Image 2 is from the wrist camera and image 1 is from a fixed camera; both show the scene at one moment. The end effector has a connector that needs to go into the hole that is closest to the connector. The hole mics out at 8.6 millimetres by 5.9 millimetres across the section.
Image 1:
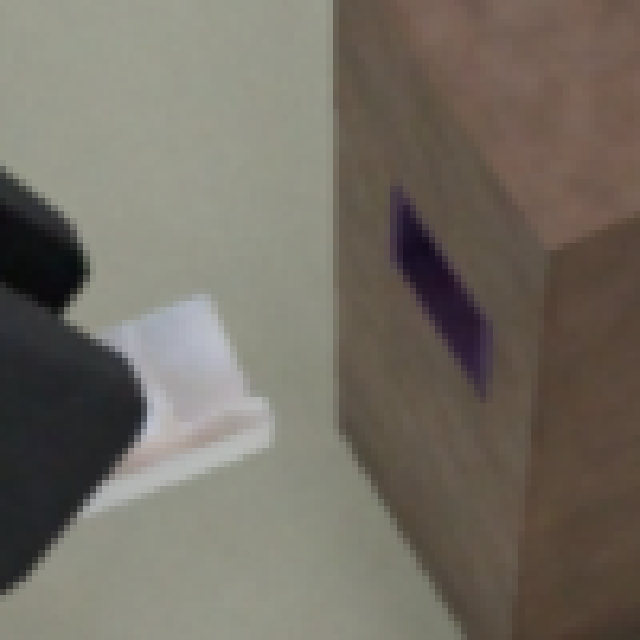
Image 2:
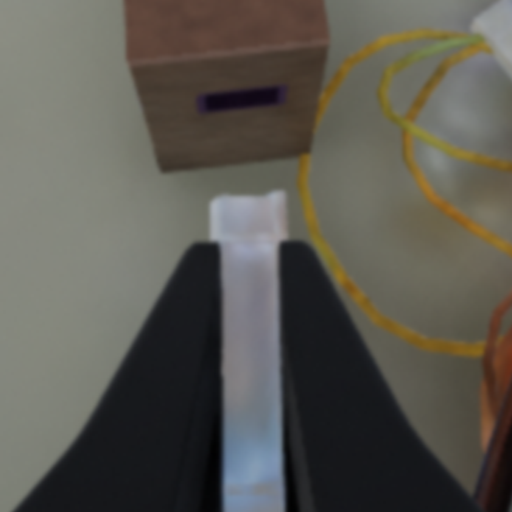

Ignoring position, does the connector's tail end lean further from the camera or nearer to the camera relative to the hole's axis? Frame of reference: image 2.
Further
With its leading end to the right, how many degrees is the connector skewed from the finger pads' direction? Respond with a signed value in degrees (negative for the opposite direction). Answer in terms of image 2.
0
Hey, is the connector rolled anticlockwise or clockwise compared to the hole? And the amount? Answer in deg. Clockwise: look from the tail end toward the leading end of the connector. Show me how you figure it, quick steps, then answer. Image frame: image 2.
Across its leading end, its midline runs from [215, 192] to [279, 194]
Matched to the hole, that would run from [214, 194] to [281, 192]
So it's rolled about 16° clockwise
Final answer: Clockwise, 16°
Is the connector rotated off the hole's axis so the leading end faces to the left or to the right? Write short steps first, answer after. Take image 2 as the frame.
Leading end at [247, 193]
20 mm back along its center line: [251, 402]
If it were straight, that would be at [269, 400]
The difference has a component of 19.0 px to the left
At about 9.94 px/mm, that's 19.0 / 9.94 = 1.9 mm
Its tail end leans asin(1.9 / 20) = 5° that way, so its leading end points to the right
Final answer: Right
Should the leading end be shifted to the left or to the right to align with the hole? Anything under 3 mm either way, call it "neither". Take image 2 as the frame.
neither
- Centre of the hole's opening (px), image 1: [439, 291]
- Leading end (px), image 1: [246, 365]
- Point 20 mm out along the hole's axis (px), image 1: [74, 445]
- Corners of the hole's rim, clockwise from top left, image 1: [400, 194], [482, 320], [478, 387], [398, 264]
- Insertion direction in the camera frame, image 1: [0.90, -0.39, 0.21]
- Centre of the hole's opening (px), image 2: [241, 99]
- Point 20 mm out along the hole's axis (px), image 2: [261, 285]
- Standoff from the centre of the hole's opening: 10.5 mm
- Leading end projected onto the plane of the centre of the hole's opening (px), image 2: [238, 100]
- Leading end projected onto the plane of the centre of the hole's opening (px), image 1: [435, 286]
